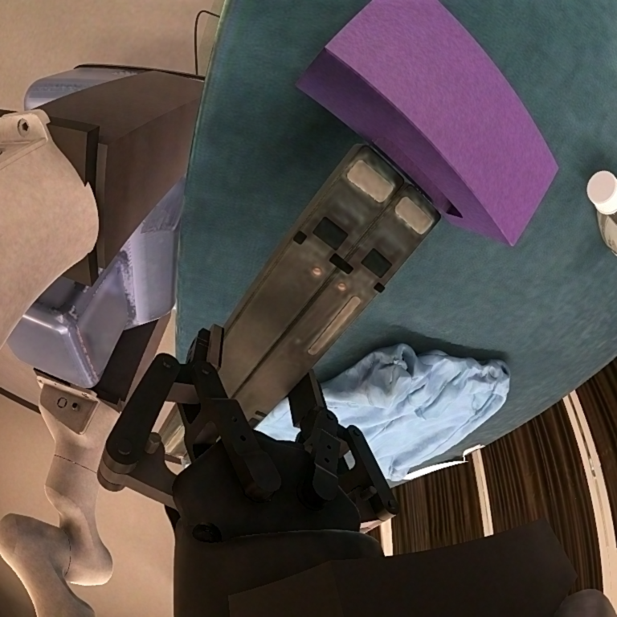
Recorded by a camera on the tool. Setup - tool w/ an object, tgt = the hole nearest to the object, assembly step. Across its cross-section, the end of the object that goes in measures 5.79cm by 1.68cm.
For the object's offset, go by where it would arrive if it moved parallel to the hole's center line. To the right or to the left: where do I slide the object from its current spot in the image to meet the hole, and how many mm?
To the right, 7 mm
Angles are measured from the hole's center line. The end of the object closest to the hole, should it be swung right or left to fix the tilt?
It should be swung left.
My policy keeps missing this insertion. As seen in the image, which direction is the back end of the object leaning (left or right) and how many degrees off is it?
Left, 3 degrees
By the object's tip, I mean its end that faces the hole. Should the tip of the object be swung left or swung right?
It should be swung left.
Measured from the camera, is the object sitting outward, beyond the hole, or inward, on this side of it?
Outward
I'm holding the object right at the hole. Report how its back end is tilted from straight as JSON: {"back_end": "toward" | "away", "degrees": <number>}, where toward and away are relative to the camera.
{"back_end": "away", "degrees": 8}
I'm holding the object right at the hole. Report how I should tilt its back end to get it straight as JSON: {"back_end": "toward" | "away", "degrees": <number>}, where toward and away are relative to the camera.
{"back_end": "toward", "degrees": 8}
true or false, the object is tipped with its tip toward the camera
true
